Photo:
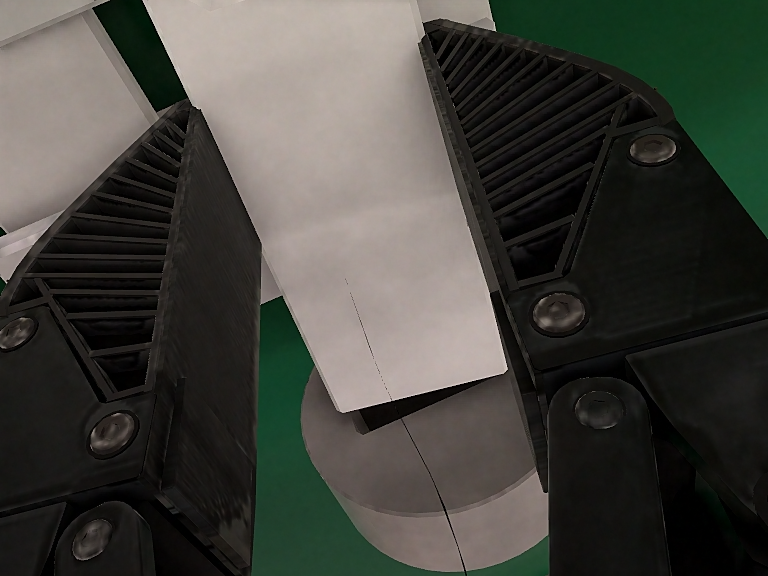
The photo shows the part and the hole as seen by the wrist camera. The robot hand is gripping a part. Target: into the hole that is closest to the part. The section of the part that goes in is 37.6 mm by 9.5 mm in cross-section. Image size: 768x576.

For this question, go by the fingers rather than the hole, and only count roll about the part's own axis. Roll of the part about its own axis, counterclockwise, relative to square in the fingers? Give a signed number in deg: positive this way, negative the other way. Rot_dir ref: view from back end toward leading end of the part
-1
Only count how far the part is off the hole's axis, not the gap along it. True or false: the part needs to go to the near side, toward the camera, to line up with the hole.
False
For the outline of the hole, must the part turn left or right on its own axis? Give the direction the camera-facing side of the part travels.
Right
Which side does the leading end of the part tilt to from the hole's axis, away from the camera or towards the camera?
Towards
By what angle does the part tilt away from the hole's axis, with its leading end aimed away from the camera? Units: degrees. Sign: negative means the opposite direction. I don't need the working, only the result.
-7
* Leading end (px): (421, 381)
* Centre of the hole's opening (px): (432, 382)
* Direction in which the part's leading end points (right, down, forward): [0.28, 0.76, 0.58]
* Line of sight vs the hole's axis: 39°
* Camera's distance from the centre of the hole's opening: 15.9 cm
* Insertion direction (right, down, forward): [0.28, 0.68, 0.68]
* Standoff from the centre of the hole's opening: 3 mm
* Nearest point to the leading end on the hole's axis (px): (429, 374)
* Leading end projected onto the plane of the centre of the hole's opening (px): (424, 389)
